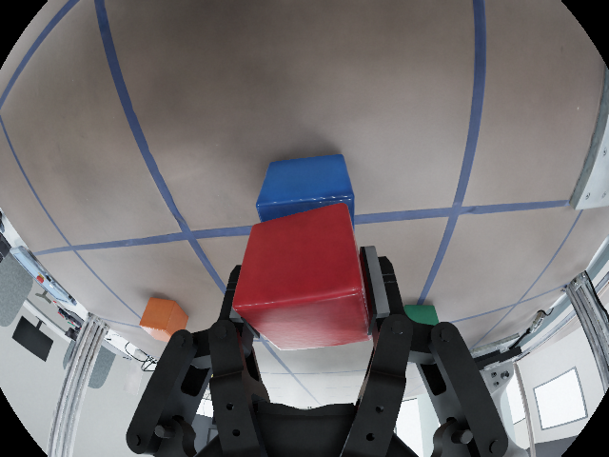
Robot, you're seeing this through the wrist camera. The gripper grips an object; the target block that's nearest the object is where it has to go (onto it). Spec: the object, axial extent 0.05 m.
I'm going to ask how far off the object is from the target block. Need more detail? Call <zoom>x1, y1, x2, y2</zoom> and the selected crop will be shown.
<zoom>180, 160, 430, 410</zoom>
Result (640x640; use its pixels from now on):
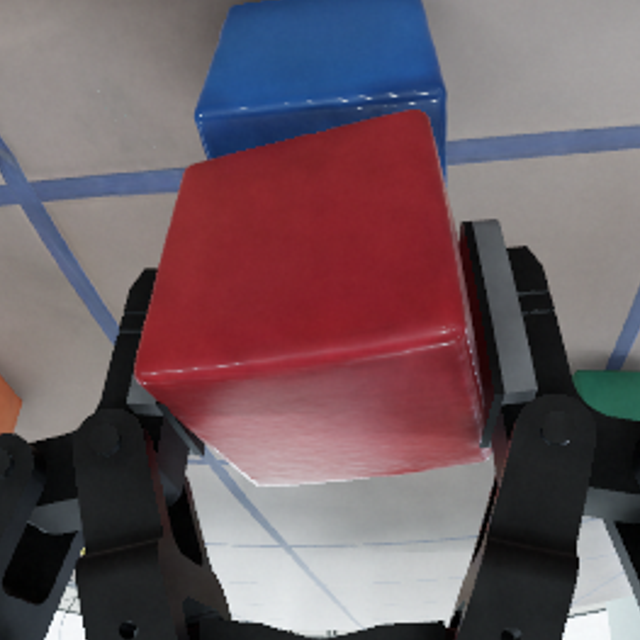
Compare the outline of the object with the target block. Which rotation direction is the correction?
Clockwise
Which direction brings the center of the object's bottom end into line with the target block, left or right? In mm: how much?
0.6 mm left
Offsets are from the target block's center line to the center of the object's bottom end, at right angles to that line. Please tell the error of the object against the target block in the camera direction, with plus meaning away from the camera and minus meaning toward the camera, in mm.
+4.1 mm
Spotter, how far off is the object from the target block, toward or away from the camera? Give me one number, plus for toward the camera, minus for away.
-4.1 mm
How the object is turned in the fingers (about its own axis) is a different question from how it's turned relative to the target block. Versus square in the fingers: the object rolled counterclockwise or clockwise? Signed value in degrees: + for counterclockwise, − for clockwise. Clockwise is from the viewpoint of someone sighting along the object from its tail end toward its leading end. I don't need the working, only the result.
11
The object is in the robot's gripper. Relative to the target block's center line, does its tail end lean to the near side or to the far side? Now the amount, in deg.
0°
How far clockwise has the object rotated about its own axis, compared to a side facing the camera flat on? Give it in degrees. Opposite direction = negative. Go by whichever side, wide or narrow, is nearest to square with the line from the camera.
-17
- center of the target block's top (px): [332, 196]
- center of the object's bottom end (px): [334, 217]
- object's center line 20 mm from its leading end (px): [334, 292]
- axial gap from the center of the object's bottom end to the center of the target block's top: 2.2 mm
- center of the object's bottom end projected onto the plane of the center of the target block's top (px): [334, 210]
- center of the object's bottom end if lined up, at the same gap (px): [331, 204]
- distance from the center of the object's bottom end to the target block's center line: 4.1 mm
